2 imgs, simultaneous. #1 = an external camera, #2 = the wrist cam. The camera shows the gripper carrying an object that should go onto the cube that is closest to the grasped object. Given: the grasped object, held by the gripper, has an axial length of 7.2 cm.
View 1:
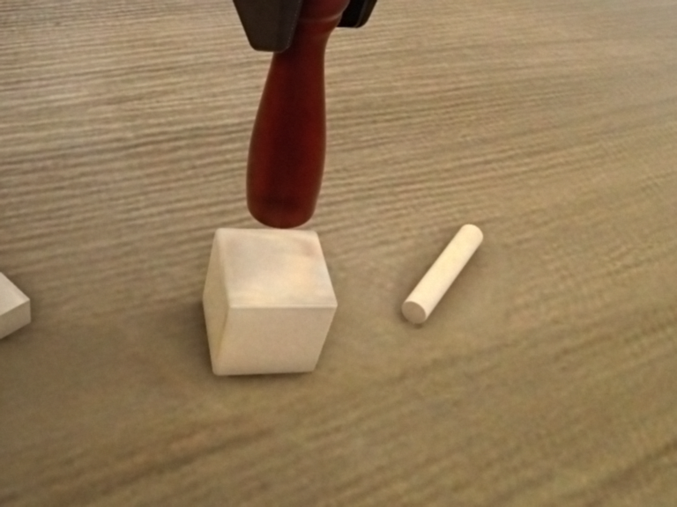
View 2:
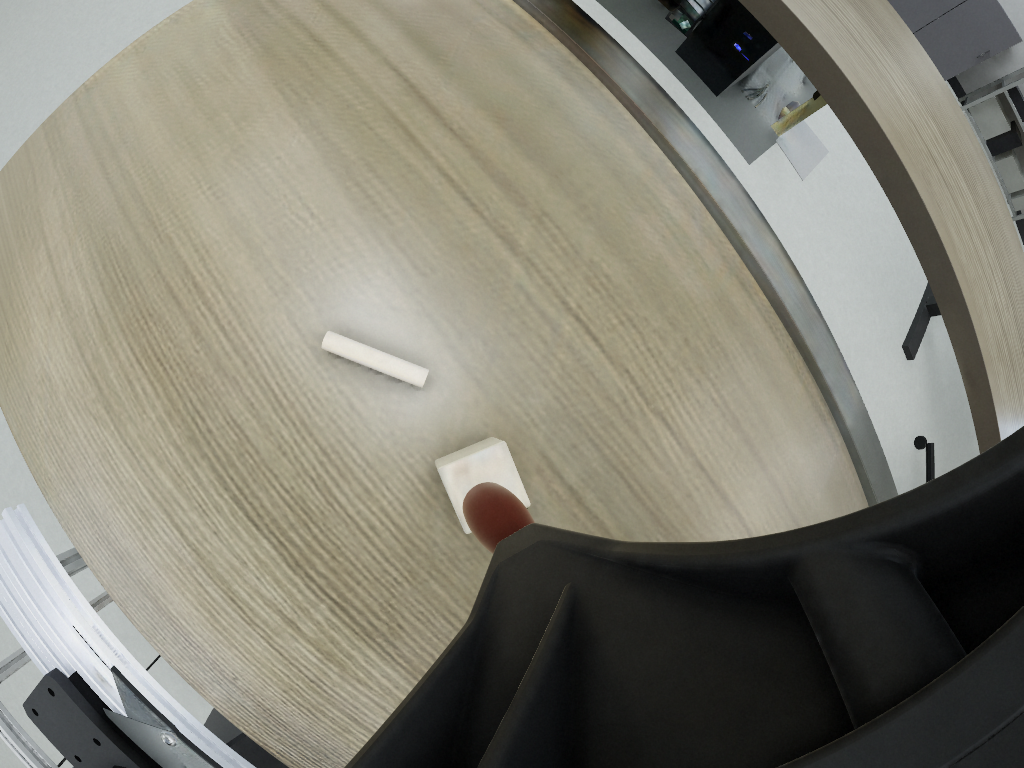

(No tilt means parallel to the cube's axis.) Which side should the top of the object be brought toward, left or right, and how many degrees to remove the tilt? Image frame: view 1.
Right, 5°

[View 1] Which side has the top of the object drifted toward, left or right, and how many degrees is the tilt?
Left, 5°

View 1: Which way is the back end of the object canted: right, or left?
It's canted left.

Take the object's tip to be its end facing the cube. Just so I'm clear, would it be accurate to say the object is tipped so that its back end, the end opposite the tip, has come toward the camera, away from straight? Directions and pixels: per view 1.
Yes

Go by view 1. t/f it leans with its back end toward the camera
true

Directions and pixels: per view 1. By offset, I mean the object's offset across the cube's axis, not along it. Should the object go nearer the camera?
Yes

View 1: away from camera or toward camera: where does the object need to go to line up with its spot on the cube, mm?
toward camera, 2.9 mm

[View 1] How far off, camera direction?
2.9 mm too far from the camera.

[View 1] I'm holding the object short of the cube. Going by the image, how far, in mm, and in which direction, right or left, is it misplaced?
2.4 mm, left

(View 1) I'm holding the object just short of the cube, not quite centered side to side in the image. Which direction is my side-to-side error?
Leftward.

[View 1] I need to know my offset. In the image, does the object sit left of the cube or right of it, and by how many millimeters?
Left of it, 2.4 mm
